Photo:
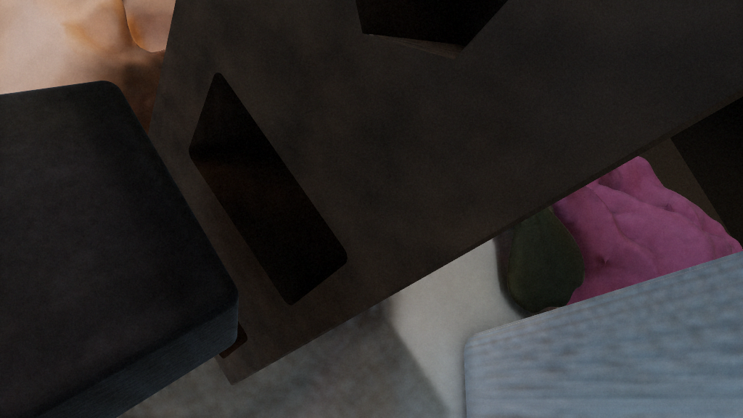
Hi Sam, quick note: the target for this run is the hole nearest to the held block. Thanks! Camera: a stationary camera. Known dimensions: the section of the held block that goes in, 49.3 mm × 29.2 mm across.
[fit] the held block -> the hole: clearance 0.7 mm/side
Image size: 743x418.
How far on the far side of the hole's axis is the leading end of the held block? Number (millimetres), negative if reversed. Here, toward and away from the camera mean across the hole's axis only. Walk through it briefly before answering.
Leading end at (182, 216), hole at (256, 197)
Gap along the axis ≈ 17.3 mm
Pushed straight in, it lands at (256, 192)
Its miss has a component of 2.5 px nearer to the camera
Scale that way ≈ 2.37 px/mm
Offset = 2.5 / 2.37 = 1.1 mm
Answer: -1.1

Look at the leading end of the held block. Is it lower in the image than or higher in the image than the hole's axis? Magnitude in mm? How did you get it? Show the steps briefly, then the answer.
Leading end at (182, 216), hole at (256, 197)
Gap along the axis ≈ 17.3 mm
Pushed straight in, it lands at (256, 192)
Its miss has a component of 4.9 px toward the top of the picture
Scale that way ≈ 4.3 px/mm
Offset = 4.9 / 4.3 = 1.1 mm
Answer: higher, 1.1 mm

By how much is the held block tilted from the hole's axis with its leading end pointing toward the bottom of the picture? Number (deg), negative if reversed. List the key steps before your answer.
Leading end at (182, 216)
20 mm back along its center line: (54, 263)
If it were straight, that would be at (52, 259)
The difference has a component of 5.2 px toward the bottom of the picture
At about 6.46 px/mm, that's 5.2 / 6.46 = 0.8 mm
Its tail end leans asin(0.8 / 20) = 2° that way, so its leading end points toward the top of the picture
Answer: -2

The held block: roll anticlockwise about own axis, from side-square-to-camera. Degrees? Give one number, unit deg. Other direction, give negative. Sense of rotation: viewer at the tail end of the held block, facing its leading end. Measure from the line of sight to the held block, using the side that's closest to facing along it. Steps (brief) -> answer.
Across its leading end, its midline runs from (132, 130) to (244, 321)
Square to the camera, that would run from (125, 94) to (233, 323)
So it's rolled about 31° anticlockwise
Answer: 31

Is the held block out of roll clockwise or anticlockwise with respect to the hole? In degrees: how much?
anticlockwise, 8°

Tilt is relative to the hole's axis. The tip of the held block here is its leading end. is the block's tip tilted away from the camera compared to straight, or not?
no
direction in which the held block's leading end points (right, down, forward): [0.74, -0.38, 0.56]
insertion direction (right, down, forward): [0.59, -0.31, 0.75]
